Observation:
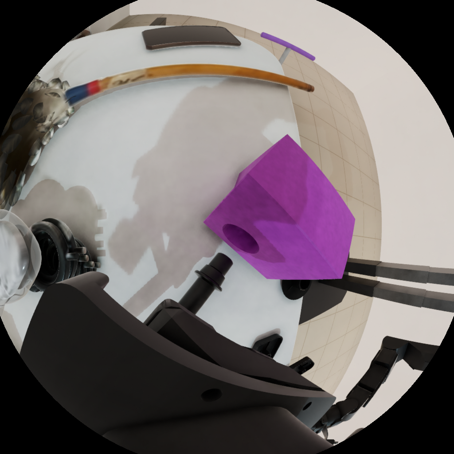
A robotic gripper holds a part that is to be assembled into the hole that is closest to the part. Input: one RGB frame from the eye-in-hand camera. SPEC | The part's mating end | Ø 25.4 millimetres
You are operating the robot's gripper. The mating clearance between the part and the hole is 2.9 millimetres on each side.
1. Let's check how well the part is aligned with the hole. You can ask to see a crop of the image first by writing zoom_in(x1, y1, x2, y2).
zoom_in(150, 210, 280, 340)
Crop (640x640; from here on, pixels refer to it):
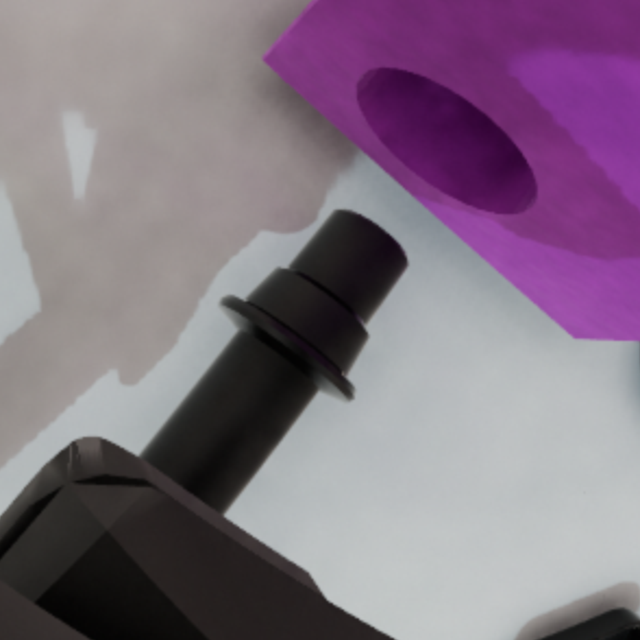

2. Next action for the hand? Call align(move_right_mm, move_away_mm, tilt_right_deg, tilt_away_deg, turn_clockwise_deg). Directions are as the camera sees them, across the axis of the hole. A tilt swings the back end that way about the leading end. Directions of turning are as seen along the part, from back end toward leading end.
align(0.5, -17.0, 0, 0, 0)

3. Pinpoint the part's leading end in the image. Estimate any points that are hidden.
(371, 236)

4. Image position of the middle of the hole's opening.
(443, 145)

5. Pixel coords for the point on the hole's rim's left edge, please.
(357, 81)

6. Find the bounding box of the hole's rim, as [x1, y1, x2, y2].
[356, 67, 536, 214]

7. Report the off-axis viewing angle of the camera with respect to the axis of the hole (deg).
66

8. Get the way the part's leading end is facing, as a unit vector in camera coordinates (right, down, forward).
[0.57, -0.70, 0.42]

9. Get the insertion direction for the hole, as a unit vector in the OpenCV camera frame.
[0.57, -0.70, 0.42]

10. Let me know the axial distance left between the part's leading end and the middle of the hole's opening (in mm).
12.5

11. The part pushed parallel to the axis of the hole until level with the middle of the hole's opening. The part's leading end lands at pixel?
(415, 177)

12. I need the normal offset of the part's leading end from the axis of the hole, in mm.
17.0
